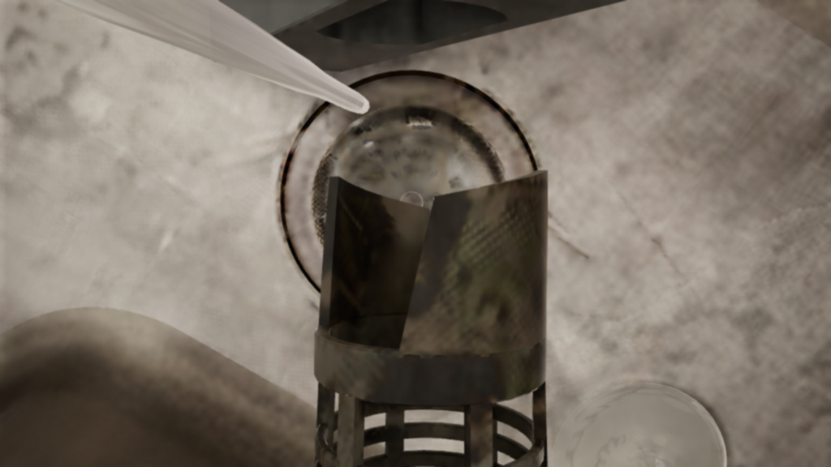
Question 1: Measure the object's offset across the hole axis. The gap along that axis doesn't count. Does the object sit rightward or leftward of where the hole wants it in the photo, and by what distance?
Rightward, 5 mm

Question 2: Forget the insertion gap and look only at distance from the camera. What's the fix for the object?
Move it away from the camera.

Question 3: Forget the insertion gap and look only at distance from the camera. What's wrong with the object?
Too close to the camera.

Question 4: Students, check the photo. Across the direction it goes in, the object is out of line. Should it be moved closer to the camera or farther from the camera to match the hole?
Farther

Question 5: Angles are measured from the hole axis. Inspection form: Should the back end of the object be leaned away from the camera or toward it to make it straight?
The back end should be leaned 9° away from the camera.
